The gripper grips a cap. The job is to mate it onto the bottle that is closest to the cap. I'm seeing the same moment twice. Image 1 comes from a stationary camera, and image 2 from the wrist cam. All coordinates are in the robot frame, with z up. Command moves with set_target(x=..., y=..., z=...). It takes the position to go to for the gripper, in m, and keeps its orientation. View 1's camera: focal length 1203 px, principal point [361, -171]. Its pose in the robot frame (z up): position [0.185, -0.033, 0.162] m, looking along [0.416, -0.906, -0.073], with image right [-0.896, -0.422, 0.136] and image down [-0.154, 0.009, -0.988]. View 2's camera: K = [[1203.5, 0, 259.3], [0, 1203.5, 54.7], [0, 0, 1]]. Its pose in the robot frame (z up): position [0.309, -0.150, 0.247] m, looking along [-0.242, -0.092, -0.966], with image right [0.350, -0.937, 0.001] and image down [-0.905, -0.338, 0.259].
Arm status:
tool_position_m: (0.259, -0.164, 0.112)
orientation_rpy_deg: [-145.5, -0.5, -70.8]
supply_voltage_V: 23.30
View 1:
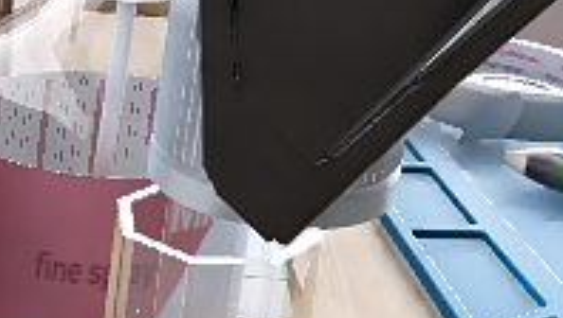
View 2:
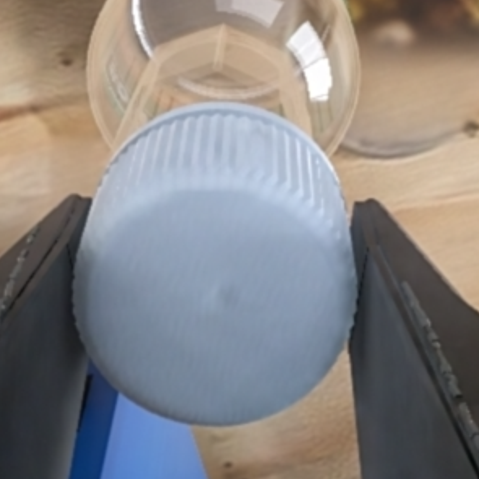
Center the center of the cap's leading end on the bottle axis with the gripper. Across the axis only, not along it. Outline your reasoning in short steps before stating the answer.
Now at (0.259, -0.164, 0.112)
Move by (0.005, 0.003, 0.000)
x: 0.259 + 0.005 = 0.264
y: -0.164 + 0.003 = -0.161
z: 0.112 + 0.000 = 0.112
=> set_target(x=0.264, y=-0.161, z=0.112)
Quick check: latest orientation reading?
[-145.5, -0.5, -70.8]
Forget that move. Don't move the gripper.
set_target(x=0.259, y=-0.164, z=0.112)
